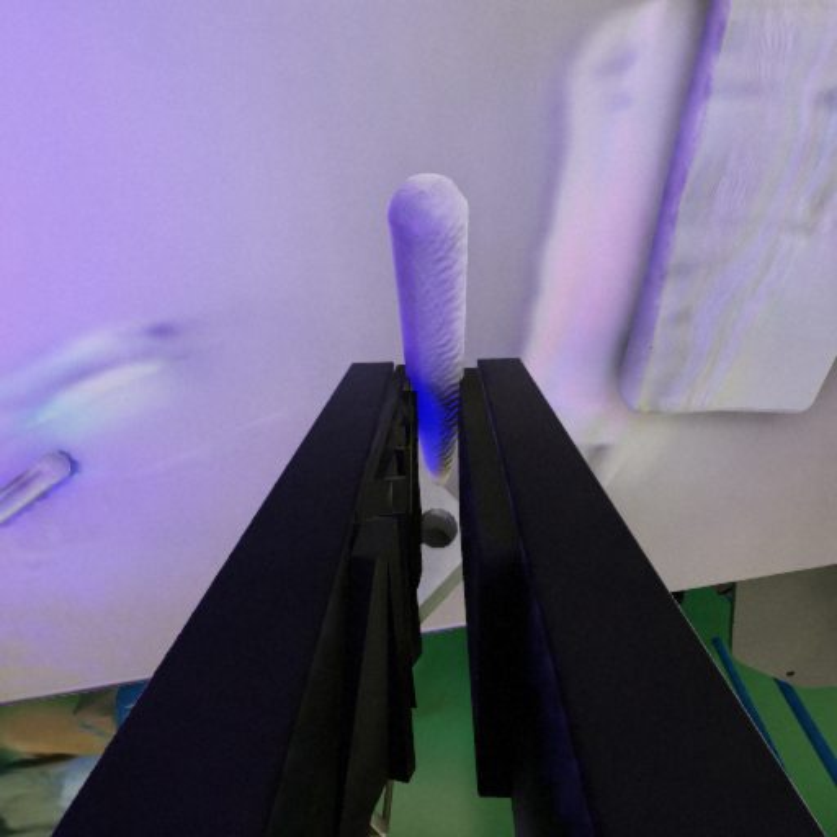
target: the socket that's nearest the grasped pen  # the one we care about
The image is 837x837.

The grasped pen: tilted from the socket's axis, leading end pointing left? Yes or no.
no
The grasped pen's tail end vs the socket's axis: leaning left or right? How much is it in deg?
left, 5.0 deg
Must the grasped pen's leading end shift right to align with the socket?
yes
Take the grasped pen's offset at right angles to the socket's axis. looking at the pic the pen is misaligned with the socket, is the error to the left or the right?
to the left
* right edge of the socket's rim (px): (457, 531)
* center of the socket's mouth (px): (437, 527)
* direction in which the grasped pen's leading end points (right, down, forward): [0.05, 0.54, 0.84]
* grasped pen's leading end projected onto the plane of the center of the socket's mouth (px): (435, 506)
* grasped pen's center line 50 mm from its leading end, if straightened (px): (465, 318)
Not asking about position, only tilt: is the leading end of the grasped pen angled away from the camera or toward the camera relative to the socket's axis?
toward
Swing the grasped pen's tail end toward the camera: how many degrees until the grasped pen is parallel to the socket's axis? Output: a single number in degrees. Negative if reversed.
3.9
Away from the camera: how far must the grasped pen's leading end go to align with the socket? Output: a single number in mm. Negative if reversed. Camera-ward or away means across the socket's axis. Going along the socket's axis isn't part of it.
-4.7
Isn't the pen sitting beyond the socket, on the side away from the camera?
Yes
